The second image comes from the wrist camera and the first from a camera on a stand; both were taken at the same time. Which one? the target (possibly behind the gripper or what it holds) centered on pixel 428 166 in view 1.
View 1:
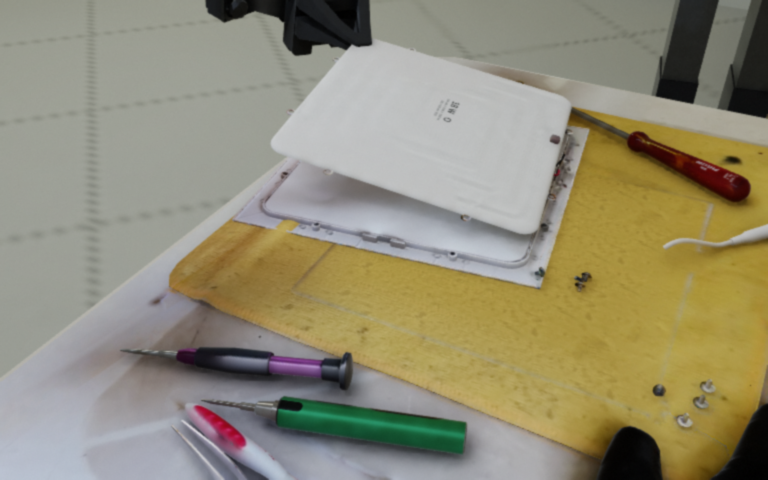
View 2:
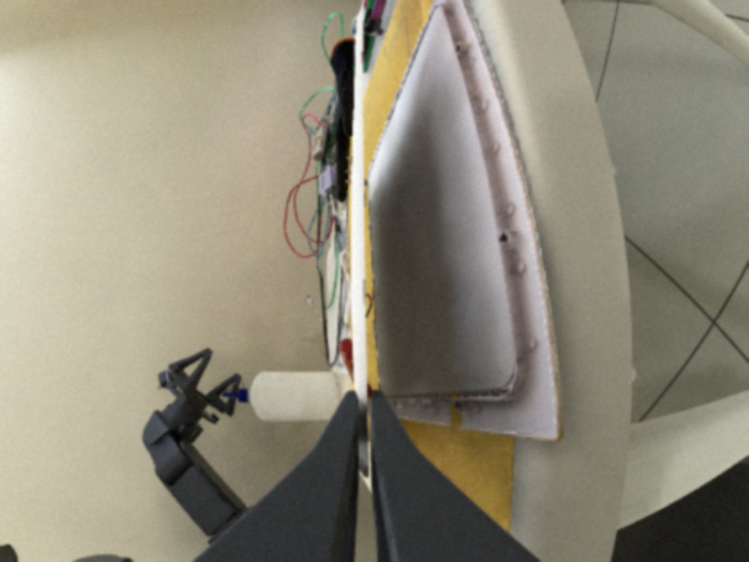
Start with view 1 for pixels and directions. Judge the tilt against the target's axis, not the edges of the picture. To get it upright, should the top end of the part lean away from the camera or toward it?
away

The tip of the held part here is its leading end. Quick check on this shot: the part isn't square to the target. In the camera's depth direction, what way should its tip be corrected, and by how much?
Toward the camera, 5°

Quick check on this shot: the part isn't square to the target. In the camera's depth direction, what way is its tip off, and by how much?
Away from the camera, 5°

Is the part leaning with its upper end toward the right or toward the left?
Its upper end is leaning toward the right.

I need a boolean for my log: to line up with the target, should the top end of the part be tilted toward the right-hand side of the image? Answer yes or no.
no

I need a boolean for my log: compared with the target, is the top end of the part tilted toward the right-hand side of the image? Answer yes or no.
yes

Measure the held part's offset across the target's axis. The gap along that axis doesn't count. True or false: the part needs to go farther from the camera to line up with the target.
False

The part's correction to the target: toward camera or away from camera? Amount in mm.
Toward camera, 21 mm.

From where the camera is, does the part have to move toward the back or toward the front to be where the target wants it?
front

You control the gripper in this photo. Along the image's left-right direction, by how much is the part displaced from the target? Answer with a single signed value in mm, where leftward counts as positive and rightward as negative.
-4 mm

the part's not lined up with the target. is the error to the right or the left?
to the right
